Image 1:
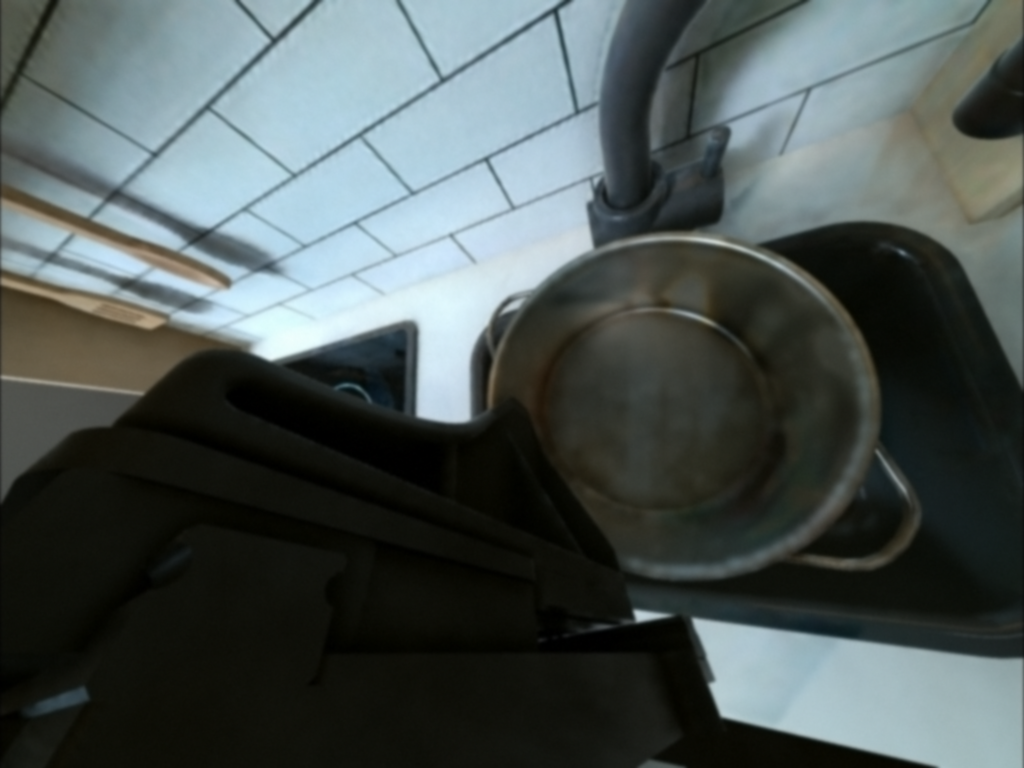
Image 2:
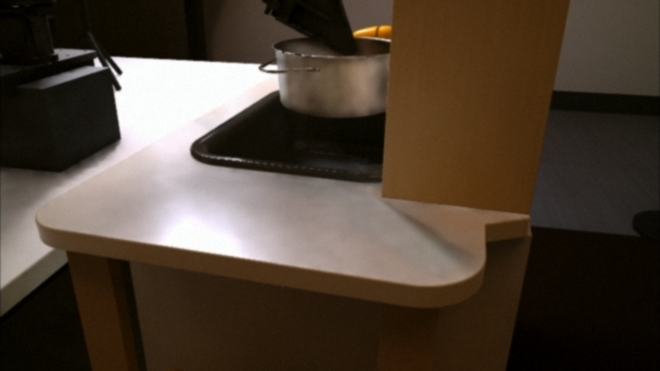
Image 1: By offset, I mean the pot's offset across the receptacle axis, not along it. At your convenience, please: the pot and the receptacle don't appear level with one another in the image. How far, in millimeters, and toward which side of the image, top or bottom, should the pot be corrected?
Toward the bottom, 7.3 mm

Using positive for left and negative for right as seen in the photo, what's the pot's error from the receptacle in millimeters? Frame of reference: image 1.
+11.2 mm

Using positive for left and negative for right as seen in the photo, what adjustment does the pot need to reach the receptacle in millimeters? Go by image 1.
-11.2 mm
